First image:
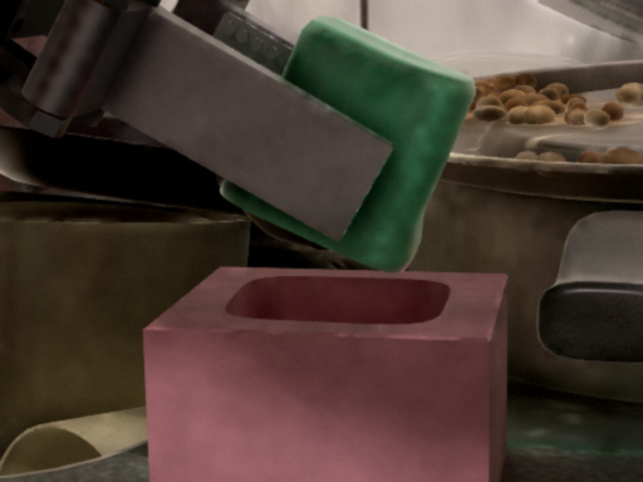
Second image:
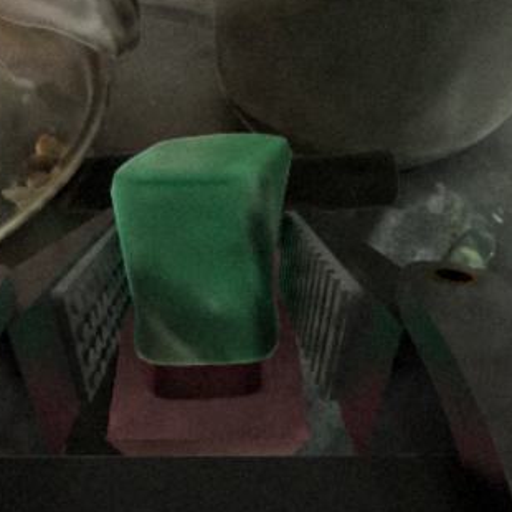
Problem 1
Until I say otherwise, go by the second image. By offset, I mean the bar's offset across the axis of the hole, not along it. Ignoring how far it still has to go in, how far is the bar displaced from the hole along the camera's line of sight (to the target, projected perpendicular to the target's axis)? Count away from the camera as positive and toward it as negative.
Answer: -4 mm
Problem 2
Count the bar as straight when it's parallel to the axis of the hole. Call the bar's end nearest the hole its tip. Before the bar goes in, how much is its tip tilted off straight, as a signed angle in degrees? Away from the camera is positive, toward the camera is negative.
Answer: -23°
